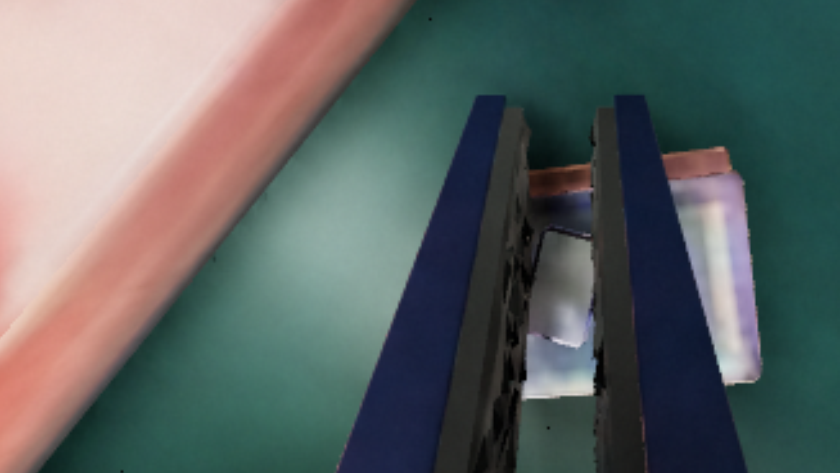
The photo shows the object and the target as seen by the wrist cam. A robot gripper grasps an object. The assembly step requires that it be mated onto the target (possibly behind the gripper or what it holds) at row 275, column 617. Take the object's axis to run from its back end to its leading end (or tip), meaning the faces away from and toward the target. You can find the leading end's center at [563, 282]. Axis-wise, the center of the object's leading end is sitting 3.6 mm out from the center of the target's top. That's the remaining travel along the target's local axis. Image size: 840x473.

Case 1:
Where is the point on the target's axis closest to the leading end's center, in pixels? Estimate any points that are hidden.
[622, 279]

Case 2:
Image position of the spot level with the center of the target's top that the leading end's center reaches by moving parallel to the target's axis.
[561, 278]

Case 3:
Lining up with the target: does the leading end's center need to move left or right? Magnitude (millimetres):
Right, 7.8 mm

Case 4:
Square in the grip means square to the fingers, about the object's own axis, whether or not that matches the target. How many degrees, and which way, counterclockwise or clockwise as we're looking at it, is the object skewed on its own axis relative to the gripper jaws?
14 degrees clockwise

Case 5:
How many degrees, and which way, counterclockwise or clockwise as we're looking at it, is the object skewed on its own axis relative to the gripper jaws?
14 degrees clockwise

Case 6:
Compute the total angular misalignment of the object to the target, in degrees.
8 deg
